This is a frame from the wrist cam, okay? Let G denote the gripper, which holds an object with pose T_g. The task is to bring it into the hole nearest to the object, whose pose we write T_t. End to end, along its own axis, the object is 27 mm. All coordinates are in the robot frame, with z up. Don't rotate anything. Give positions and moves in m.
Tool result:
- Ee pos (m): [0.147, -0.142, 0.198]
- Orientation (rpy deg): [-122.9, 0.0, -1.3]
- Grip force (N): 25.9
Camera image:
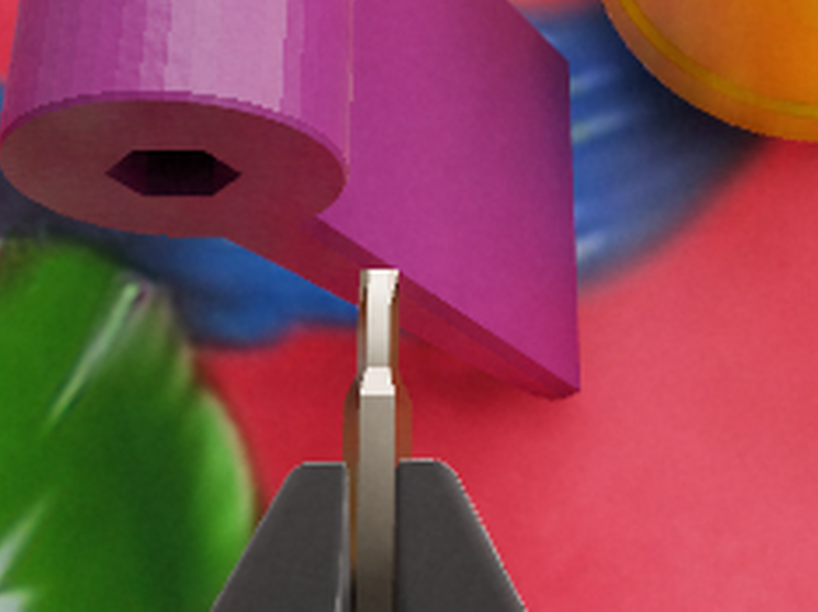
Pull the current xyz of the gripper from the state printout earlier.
[0.147, -0.142, 0.198]
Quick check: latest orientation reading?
[-122.9, 0.0, -1.3]
